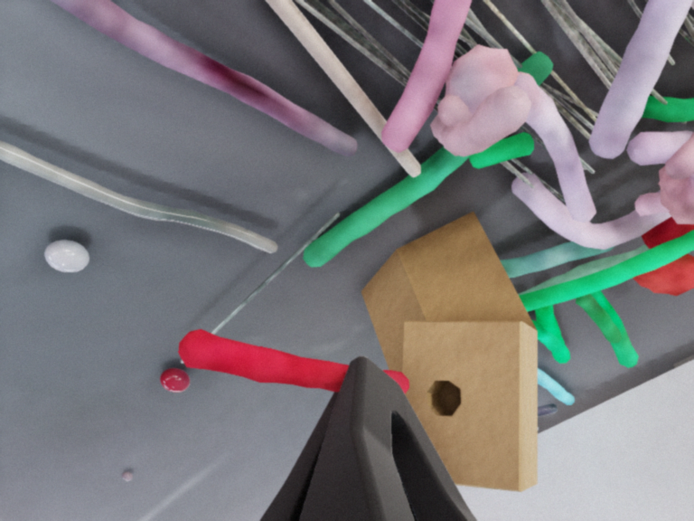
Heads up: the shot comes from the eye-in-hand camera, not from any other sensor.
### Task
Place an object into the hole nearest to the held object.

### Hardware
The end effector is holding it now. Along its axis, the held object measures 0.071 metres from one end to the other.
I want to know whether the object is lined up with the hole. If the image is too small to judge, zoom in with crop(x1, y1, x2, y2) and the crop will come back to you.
crop(330, 320, 490, 480)
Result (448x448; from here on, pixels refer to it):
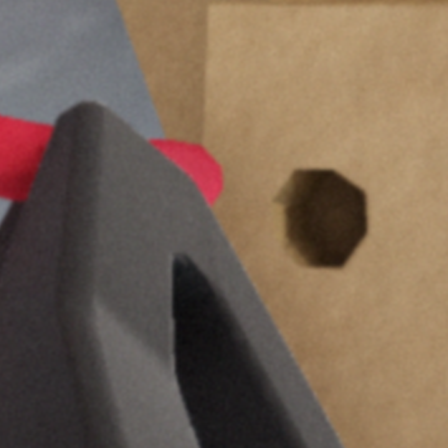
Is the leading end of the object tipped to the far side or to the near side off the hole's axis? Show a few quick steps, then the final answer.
If it were straight, the object would be seen about 20° from end-on
It's seen about 31° from end-on
Its rear end leans 31 - 20 = 11° to the far side, so its leading end points to the near side
Answer: near side
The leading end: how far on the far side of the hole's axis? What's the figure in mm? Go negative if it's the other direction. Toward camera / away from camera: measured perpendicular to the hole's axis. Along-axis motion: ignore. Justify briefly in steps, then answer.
Leading end at [204, 180], hole at [319, 217]
Gap along the axis ≈ 10.7 mm
Pushed straight in, it lands at [244, 185]
Its miss has a component of 77.0 px to the far side
Scale that way ≈ 10.45 px/mm
Offset = 77.0 / 10.45 = 7.4 mm
Answer: 7.4
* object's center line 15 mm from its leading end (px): [111, 164]
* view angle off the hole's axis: 17°
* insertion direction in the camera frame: [0.42, 0.20, 0.89]
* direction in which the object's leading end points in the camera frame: [0.57, 0.23, 0.79]
